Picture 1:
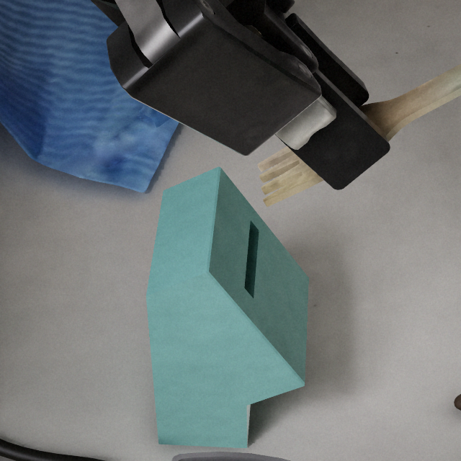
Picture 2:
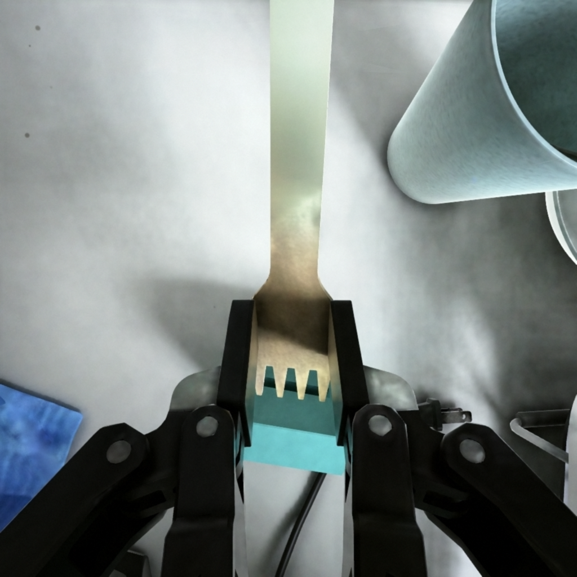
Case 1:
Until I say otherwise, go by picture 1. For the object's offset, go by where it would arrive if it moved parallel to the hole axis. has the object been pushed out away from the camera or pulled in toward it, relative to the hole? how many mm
pulled in toward the camera, 9.1 mm

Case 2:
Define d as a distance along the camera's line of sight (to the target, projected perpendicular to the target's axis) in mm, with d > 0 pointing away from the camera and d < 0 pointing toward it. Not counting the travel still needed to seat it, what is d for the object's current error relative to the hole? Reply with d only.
-9.1

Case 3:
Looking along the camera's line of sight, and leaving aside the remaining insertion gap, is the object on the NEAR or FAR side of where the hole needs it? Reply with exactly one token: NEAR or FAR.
NEAR

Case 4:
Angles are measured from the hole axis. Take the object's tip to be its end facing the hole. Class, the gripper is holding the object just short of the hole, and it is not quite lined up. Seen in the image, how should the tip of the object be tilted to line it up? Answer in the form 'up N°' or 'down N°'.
up 6°

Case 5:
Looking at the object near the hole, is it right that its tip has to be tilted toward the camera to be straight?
No

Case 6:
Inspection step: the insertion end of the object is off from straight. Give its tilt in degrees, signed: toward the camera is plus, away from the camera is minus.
11°

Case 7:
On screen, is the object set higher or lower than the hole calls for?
higher

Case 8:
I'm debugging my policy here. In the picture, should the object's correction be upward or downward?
Downward
